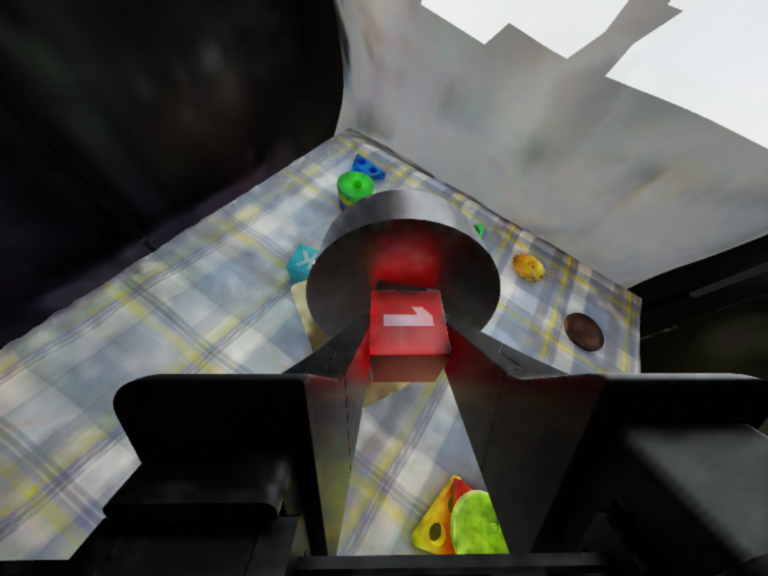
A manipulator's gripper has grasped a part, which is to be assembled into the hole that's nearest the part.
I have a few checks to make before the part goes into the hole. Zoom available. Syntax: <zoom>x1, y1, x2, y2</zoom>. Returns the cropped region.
<zoom>340, 260, 490, 410</zoom>
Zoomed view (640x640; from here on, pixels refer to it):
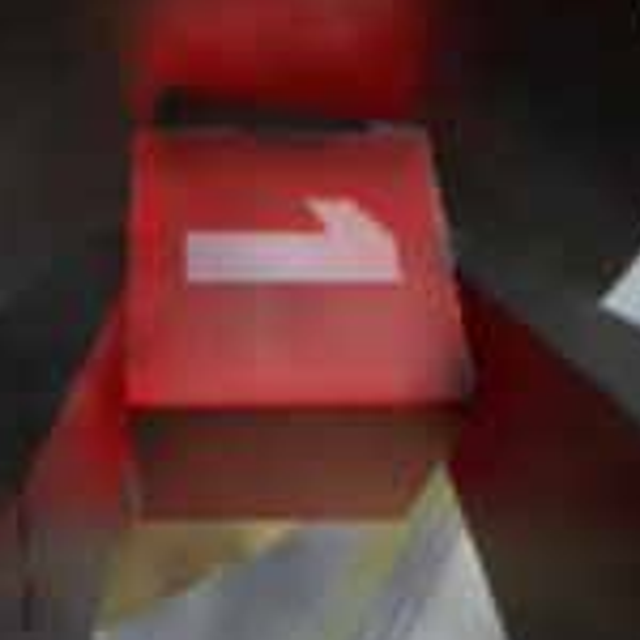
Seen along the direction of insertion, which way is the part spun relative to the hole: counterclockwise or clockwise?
It's spun counterclockwise.
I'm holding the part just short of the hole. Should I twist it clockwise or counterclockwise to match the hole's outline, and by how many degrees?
Clockwise, 11 degrees.
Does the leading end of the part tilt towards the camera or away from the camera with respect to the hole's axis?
Towards
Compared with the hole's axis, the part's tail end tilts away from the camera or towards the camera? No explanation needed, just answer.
Away
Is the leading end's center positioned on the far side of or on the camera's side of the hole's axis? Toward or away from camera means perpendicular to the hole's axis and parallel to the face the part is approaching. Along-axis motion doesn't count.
Camera's side
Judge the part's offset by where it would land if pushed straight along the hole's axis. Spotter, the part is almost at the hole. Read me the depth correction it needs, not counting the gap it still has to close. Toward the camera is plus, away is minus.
-3 mm
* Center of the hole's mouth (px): [262, 207]
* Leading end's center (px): [269, 212]
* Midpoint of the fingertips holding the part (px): [255, 273]
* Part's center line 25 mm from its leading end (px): [283, 428]
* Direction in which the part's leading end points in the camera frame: [-0.01, -0.78, 0.63]
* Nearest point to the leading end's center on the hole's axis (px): [263, 229]
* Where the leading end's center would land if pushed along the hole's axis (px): [268, 190]
